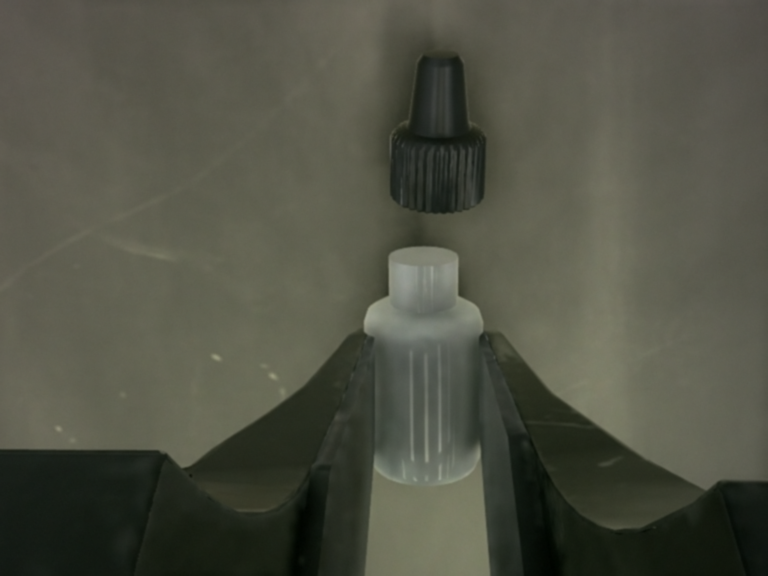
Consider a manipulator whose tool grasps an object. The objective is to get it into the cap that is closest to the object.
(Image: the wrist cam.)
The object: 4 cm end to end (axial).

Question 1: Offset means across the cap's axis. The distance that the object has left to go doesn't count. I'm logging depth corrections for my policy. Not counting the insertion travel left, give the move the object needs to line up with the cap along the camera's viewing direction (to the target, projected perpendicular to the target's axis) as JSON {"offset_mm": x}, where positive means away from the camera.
{"offset_mm": 3}

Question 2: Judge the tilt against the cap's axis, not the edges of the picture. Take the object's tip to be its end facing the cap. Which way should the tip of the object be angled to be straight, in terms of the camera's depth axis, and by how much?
Toward the camera, 12°

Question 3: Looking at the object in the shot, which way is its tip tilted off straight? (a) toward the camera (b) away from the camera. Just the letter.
b

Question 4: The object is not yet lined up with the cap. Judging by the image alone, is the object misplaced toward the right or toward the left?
Toward the left

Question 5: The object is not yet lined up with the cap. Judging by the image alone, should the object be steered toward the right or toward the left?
Toward the right

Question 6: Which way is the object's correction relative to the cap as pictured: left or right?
Right
